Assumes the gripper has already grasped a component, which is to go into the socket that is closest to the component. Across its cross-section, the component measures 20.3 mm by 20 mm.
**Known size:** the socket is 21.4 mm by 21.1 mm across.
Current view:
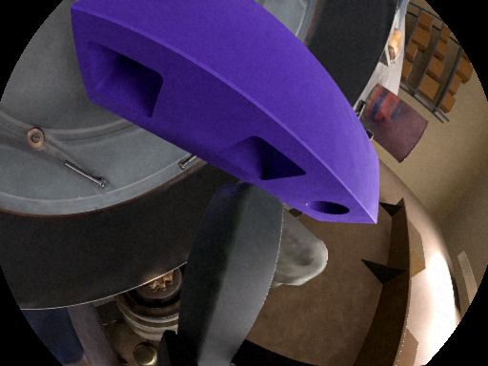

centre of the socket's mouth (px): (260, 163)
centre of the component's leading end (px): (251, 189)
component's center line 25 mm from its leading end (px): (229, 265)
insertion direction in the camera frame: [0.29, -0.91, 0.29]
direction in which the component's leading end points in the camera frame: [0.27, -0.91, 0.31]
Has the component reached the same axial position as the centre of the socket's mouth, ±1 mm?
no
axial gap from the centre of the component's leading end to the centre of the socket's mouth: 6.8 mm
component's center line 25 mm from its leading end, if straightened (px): (228, 264)
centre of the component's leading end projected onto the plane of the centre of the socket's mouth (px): (257, 171)
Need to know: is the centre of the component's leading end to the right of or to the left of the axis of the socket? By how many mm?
0.1 mm left
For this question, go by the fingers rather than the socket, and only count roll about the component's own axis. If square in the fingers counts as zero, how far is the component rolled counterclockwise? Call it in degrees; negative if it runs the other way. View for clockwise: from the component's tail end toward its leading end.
-3
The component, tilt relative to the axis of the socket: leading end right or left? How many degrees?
1° left
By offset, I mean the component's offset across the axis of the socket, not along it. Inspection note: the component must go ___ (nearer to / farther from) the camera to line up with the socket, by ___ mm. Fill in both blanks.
Nearer to, 6.9 mm
